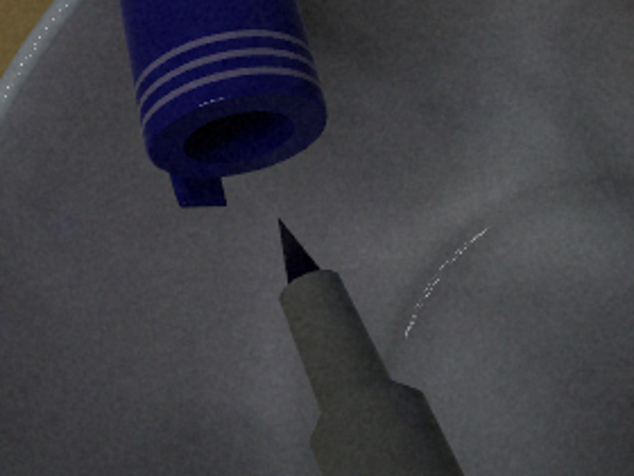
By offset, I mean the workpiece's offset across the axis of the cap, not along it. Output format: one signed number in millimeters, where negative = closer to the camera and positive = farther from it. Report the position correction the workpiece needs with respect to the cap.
6.4
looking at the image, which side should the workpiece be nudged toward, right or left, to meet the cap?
left
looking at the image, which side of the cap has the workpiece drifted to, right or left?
right
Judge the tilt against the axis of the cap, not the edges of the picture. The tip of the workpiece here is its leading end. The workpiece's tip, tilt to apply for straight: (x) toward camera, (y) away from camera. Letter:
x
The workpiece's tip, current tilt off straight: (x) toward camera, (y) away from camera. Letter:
y
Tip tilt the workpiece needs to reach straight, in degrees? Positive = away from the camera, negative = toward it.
-11.5°
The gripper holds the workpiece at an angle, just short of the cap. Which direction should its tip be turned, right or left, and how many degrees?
Right, 8.7 degrees
